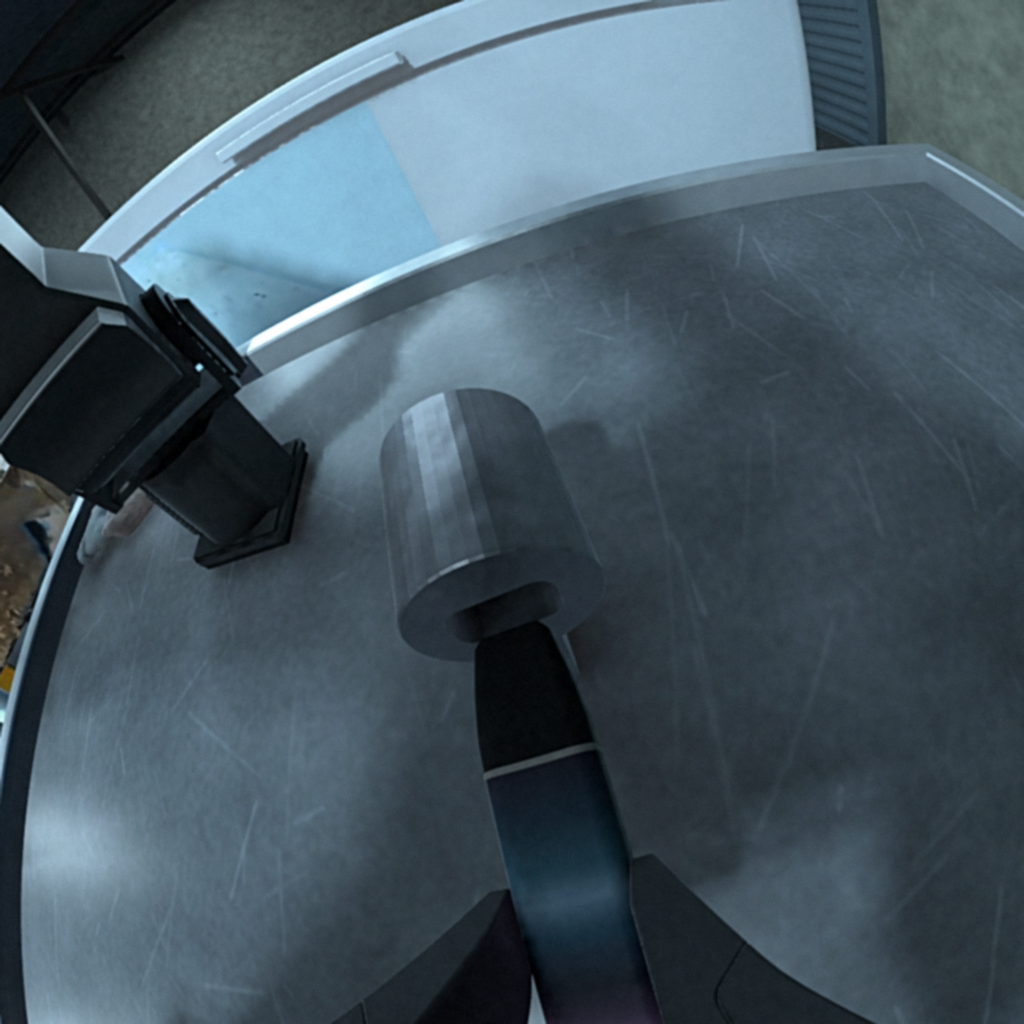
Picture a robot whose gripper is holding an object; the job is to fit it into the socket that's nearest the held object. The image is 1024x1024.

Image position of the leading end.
(510, 633)

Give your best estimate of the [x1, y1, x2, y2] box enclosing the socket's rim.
[443, 581, 563, 642]

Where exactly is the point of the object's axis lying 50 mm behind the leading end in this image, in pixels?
(575, 883)

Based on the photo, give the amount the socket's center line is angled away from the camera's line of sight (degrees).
62°

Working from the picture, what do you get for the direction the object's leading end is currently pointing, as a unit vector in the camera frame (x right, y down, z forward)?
[-0.22, -0.77, 0.60]

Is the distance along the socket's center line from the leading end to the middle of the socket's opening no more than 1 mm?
no

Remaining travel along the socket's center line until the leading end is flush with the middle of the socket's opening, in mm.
6.5 mm

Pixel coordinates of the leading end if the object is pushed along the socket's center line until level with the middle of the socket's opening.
(503, 606)

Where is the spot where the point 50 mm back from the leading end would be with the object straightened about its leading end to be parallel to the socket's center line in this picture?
(581, 882)

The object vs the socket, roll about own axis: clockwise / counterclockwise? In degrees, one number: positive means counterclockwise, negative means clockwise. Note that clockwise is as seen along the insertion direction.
0

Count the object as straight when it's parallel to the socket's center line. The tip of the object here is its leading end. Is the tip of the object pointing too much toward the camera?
Yes

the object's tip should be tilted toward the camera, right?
no

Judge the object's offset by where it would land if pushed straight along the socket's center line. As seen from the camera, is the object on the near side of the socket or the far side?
near

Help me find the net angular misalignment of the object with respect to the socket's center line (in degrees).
2°
